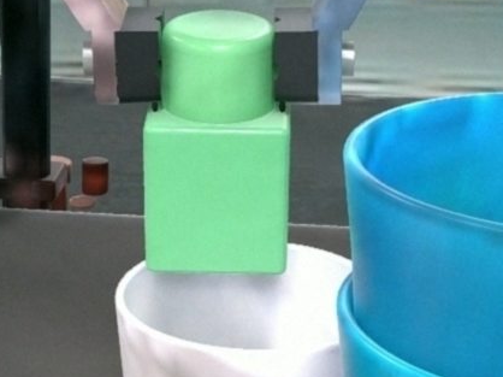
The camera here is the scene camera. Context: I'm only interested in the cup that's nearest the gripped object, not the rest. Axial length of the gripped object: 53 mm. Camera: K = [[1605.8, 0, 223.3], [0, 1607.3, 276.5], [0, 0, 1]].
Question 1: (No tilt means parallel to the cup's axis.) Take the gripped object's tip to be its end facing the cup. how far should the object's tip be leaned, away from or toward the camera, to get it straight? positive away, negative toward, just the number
-4°
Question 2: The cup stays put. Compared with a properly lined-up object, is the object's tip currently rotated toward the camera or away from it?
The tip is rotated 4° away from the camera.
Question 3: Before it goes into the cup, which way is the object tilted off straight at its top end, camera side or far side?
Camera side
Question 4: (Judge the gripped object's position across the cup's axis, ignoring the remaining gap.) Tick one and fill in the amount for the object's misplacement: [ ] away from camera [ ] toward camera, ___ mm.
Away from camera, 9.8 mm
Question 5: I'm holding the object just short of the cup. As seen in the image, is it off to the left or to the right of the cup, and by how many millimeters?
To the left, 8.5 mm
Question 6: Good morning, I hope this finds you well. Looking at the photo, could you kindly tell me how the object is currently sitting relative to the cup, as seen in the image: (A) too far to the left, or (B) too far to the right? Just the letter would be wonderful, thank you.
A
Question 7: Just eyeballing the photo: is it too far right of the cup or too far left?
It's too far left.
